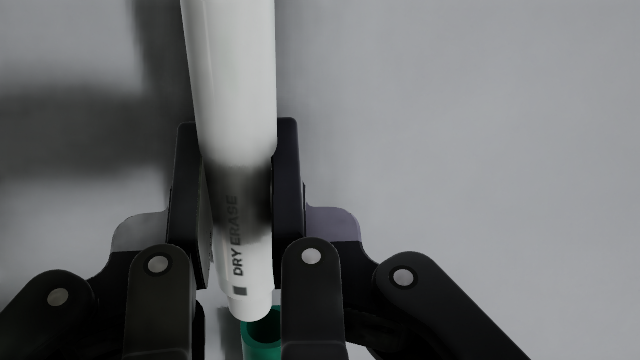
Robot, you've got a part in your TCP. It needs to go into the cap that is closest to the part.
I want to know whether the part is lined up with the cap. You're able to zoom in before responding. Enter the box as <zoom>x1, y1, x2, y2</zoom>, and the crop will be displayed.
<zoom>170, 160, 370, 360</zoom>
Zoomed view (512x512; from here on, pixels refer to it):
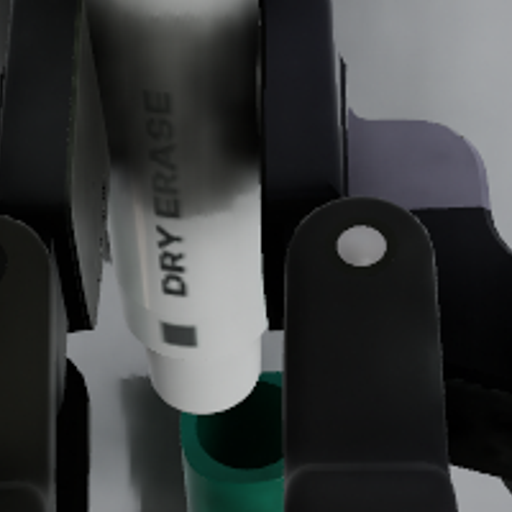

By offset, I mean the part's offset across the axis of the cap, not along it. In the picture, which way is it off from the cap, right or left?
left

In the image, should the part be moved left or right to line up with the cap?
Right

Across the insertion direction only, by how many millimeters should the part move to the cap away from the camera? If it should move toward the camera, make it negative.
+8.1 mm

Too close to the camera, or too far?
Too close.

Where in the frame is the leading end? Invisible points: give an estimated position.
(205, 371)

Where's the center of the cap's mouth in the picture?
(249, 423)

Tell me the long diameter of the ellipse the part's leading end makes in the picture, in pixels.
112 px

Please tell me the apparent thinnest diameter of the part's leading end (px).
90 px

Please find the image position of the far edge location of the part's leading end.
(203, 327)

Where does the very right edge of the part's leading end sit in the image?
(261, 367)

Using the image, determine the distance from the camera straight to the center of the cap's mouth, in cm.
22.6 cm

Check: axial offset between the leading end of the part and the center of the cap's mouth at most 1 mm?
No

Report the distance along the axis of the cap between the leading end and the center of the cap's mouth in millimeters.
23.4 mm

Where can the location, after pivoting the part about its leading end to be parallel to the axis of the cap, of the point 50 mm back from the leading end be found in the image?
(182, 68)

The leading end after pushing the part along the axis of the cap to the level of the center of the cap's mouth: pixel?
(213, 480)

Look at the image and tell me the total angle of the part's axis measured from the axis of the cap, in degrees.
0°

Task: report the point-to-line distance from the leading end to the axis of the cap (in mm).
9.6 mm
